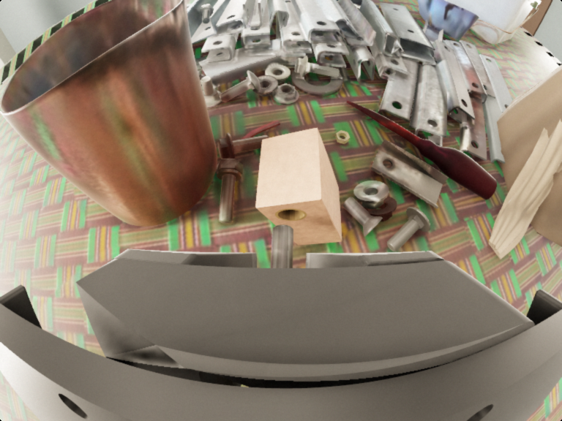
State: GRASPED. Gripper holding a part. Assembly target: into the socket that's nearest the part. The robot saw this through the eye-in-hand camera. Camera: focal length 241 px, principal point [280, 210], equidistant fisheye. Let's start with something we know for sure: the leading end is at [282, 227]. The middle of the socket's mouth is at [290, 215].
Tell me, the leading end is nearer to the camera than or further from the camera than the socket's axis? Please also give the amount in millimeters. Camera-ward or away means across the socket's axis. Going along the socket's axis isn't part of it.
nearer, 0.4 mm
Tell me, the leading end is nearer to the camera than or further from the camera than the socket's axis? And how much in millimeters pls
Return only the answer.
nearer, 0.4 mm
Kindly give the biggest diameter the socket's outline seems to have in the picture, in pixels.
26 px
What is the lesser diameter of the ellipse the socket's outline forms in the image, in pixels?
10 px
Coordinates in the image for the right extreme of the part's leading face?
[293, 227]
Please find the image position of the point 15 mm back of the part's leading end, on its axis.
[281, 257]
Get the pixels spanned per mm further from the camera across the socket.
0.8
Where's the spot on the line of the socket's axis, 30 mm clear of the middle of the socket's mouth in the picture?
[289, 275]
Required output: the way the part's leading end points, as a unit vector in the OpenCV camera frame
[0.03, -0.93, 0.37]
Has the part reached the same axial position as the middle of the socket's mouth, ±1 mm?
no
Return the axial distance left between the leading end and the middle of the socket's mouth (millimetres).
6.6 mm
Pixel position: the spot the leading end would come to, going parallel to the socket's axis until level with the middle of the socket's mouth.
[283, 214]
